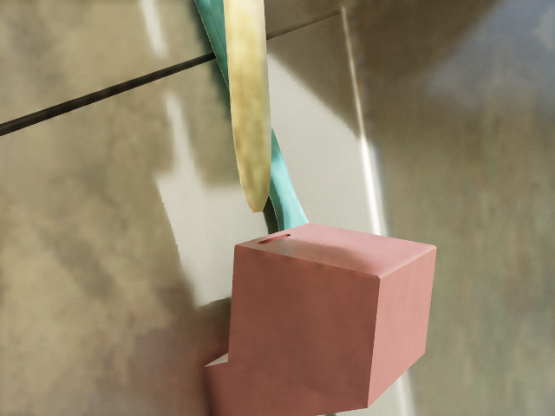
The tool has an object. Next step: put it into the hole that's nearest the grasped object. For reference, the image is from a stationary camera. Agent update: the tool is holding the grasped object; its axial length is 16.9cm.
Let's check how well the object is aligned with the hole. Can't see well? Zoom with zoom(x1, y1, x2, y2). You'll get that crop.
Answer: zoom(120, 0, 430, 310)
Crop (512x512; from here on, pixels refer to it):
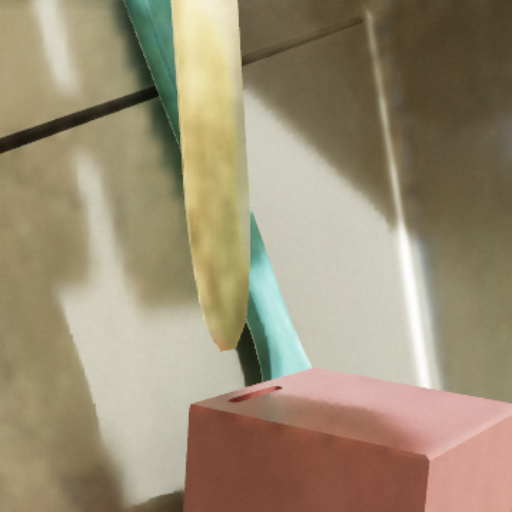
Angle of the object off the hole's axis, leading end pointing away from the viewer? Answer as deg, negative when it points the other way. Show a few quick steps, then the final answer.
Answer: If it were straight, the object would be seen about 79° from end-on
It's seen about 87° from end-on
Its rear end leans 87 - 79 = 8° away from the viewer, so its leading end points toward the viewer
Answer: -8
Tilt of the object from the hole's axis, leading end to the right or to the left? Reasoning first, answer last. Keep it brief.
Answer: Leading end at (227, 350)
30 mm back along its center line: (217, 159)
If it were straight, that would be at (239, 158)
The difference has a component of 22.8 px to the left
At about 6.47 px/mm, that's 22.8 / 6.47 = 3.5 mm
Its rear end leans asin(3.5 / 30) = 7° that way, so its leading end points to the right
Answer: Right
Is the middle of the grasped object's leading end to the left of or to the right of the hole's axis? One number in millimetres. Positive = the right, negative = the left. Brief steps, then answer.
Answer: Leading end at (227, 350), hole at (255, 394)
Gap along the axis ≈ 8.1 mm
Pushed straight in, it lands at (224, 400)
Its miss has a component of 31.1 px to the left
Scale that way ≈ 6.17 px/mm
Offset = 31.1 / 6.17 = 5.0 mm
Answer: -5.0
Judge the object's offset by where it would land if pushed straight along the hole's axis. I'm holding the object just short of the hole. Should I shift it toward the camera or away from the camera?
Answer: I should shift it away from the camera.
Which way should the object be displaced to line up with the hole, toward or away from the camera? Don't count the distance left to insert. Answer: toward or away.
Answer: away
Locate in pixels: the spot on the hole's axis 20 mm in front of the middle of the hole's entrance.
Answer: (264, 273)
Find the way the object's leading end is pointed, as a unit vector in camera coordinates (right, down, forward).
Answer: [0.05, 1.00, 0.05]
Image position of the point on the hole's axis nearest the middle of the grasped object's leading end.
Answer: (259, 345)
